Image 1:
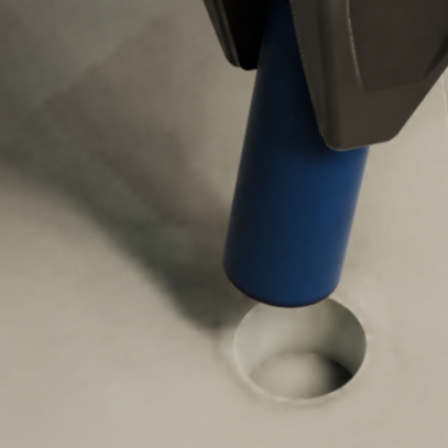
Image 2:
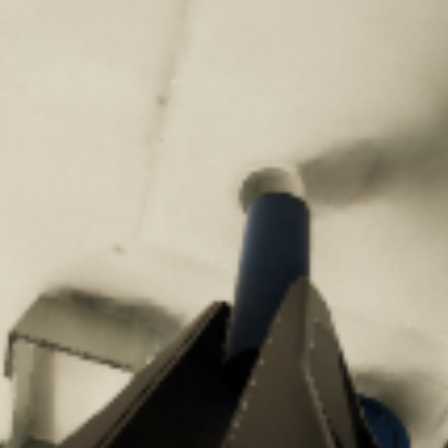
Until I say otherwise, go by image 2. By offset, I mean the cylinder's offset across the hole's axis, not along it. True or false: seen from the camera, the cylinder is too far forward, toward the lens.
True

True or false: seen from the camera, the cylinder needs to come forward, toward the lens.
False

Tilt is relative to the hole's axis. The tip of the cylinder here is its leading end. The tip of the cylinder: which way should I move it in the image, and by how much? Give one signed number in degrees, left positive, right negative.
-6°

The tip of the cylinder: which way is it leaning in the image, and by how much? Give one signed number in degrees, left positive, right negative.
6°

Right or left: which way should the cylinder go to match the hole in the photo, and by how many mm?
Left, 2.7 mm

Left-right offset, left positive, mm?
-2.7 mm

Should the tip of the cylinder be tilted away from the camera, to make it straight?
Yes

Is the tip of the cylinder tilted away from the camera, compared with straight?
No
